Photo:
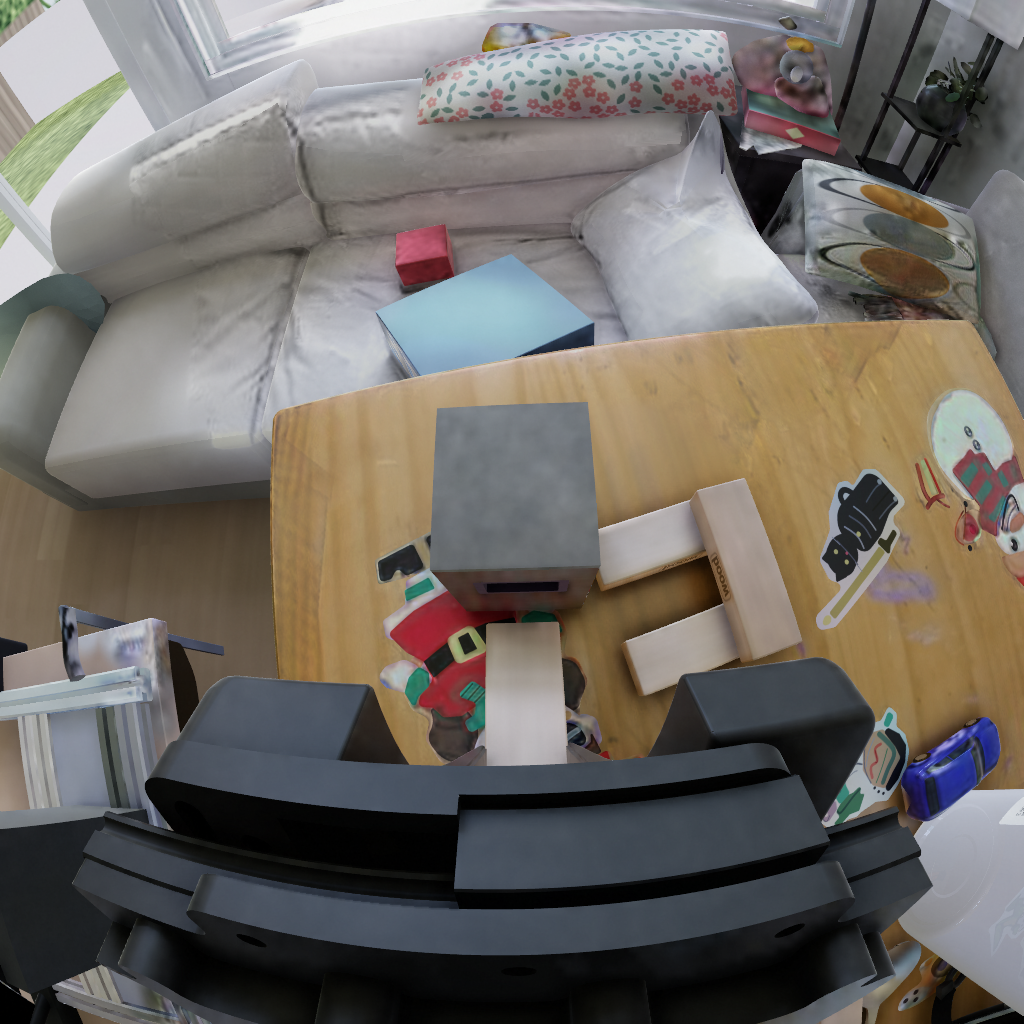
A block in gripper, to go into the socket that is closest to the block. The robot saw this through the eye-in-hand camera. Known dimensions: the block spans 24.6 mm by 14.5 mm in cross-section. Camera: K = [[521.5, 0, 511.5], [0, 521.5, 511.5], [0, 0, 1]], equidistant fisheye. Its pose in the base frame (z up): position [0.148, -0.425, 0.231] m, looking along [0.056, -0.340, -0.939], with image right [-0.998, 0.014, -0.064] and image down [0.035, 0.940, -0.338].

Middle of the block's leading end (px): [522, 632]
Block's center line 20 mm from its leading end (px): [524, 684]
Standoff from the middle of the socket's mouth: 15.6 mm
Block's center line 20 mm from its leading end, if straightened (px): [523, 689]
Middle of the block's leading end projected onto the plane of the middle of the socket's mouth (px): [521, 588]
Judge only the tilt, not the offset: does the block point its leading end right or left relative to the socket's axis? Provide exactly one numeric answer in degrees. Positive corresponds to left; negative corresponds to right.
1
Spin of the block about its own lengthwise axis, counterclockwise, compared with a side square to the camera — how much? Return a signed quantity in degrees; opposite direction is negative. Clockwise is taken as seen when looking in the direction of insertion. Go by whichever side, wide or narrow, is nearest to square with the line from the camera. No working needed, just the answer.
-1
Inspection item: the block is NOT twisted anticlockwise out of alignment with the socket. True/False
True
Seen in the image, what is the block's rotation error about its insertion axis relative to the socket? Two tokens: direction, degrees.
clockwise 2
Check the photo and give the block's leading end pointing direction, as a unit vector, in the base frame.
[0.03, -0.92, -0.39]
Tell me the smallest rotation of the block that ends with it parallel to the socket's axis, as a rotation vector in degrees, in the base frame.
[-23, 0, -2]
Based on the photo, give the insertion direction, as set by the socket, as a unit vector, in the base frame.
[0.00, -1.00, 0.00]
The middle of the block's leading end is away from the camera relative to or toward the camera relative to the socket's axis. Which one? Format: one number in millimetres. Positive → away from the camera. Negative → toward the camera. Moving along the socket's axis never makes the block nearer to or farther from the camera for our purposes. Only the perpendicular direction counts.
2.3
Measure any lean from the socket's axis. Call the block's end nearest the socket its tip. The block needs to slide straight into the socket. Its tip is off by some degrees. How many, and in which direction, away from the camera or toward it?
23 degrees, away from the camera.
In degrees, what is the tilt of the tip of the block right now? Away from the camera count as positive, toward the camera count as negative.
+23°
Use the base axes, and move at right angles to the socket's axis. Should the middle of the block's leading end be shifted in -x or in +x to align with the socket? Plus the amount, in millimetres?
-x, 0.1 mm
